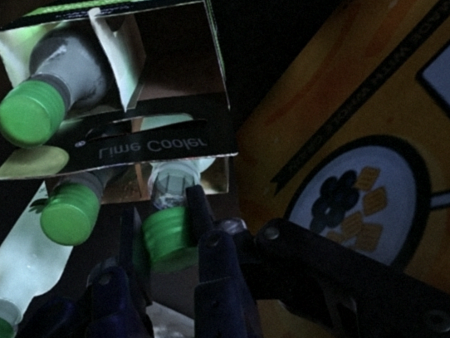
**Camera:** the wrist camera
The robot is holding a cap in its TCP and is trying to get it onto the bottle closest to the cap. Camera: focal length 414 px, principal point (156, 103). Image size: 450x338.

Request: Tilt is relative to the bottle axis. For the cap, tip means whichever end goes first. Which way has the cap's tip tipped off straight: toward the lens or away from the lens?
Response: Toward the lens, by 25°.

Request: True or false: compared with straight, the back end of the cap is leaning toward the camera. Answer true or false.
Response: false

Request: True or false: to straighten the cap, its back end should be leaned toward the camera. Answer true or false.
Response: true

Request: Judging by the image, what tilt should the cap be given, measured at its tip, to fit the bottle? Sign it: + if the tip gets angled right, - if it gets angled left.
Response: 21°

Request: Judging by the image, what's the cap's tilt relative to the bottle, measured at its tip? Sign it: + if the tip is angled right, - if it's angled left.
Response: -21°

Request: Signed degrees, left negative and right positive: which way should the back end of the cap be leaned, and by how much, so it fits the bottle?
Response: -21°
